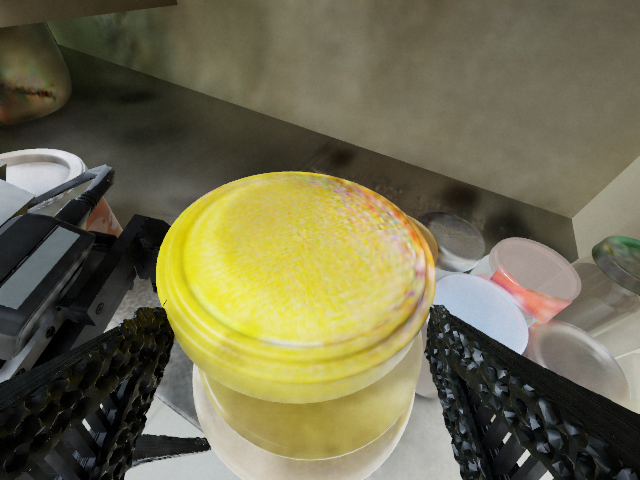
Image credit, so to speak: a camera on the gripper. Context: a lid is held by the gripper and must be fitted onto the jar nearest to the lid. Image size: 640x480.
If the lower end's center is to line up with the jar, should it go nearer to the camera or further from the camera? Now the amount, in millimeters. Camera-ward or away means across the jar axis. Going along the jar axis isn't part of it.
16.8 mm nearer

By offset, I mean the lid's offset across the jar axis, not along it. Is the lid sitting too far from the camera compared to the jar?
Yes

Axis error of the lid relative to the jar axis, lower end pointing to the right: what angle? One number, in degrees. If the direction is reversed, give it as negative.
-0.6

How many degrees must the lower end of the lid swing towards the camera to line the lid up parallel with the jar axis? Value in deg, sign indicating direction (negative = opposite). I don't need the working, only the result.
-3.7

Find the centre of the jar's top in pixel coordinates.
x=310, y=313

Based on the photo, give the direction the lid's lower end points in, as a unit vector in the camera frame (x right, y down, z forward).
[-0.09, 0.71, 0.70]

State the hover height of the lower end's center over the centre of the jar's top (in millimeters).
14.3

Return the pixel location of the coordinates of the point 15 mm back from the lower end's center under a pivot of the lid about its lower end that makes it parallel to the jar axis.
x=302, y=247

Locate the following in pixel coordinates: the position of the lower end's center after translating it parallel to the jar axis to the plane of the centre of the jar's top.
x=300, y=283
